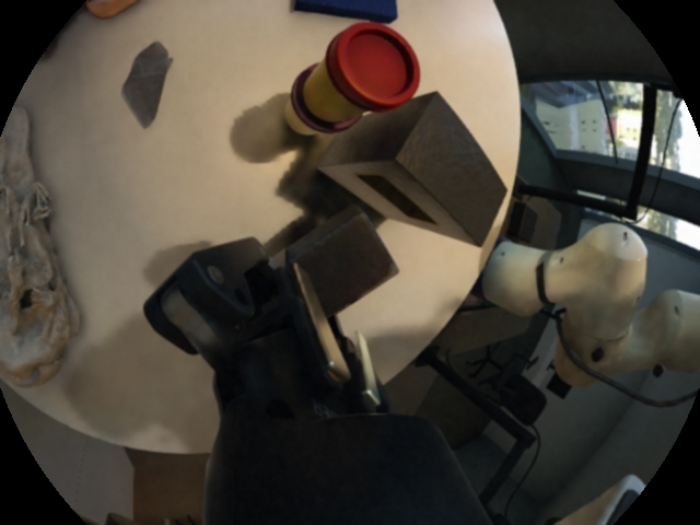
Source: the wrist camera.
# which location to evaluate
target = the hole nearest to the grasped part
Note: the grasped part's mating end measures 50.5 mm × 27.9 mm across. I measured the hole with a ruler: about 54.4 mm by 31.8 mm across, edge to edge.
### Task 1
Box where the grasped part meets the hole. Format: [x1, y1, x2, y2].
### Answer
[180, 170, 460, 450]
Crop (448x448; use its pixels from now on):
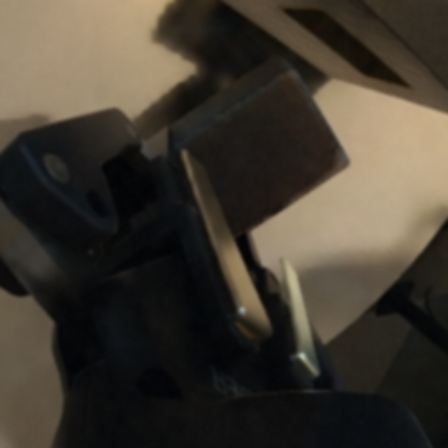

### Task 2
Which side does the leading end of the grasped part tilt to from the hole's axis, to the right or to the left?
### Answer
right

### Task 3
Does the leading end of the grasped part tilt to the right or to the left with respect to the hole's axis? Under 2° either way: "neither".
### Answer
right

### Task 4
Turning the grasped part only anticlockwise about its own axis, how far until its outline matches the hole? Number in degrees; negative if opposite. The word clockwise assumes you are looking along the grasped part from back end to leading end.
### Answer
-7

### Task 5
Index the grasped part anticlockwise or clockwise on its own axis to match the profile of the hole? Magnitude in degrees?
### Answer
clockwise, 7°

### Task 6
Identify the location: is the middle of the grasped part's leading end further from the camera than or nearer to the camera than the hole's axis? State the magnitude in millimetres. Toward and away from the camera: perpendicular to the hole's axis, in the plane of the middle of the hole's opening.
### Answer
Unclear from this view: probably between 4.0 mm nearer and 8.0 mm further. I'd look again from closer, or from another side.

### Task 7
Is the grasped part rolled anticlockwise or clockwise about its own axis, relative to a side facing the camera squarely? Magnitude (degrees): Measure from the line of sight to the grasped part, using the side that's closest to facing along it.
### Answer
clockwise, 25°
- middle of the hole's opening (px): (347, 47)
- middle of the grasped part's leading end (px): (316, 107)
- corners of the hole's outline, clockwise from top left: (279, 8), (322, 9), (411, 88), (364, 75)
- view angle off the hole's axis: 75°
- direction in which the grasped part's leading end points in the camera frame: [0.83, -0.55, -0.05]
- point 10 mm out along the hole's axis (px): (335, 68)
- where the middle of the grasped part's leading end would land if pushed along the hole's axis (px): (348, 52)
